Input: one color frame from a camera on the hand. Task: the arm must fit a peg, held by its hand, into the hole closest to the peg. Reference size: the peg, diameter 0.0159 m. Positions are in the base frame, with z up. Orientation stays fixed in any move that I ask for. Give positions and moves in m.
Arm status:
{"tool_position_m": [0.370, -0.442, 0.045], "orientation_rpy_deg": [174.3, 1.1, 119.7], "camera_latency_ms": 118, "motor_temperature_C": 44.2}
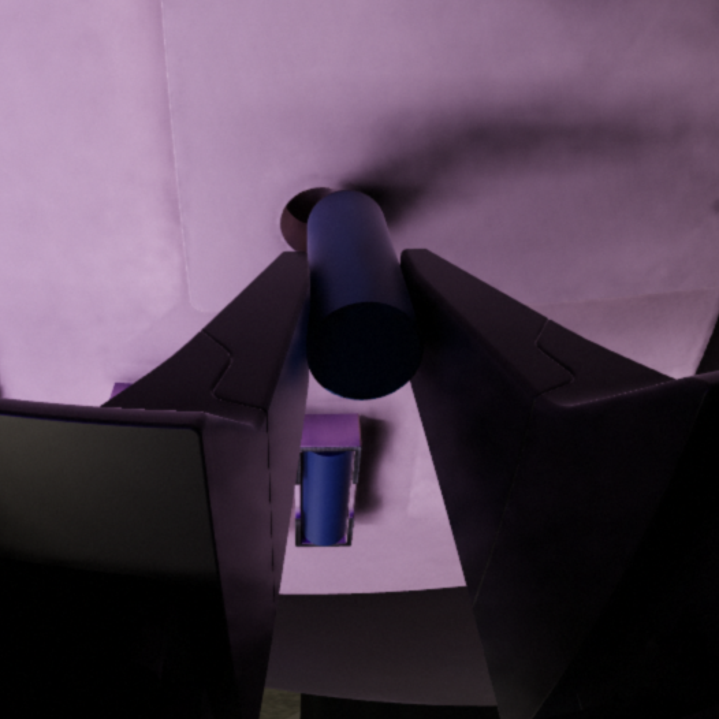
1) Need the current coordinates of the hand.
[0.370, -0.442, 0.045]

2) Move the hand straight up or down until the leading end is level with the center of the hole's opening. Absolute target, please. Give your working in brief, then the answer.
Now at [0.370, -0.442, 0.045]
Move by [0.000, 0.000, -0.004]
x: 0.370 + 0.000 = 0.370
y: -0.442 + 0.000 = -0.442
z: 0.045 - 0.004 = 0.041
Final answer: [0.370, -0.442, 0.041]
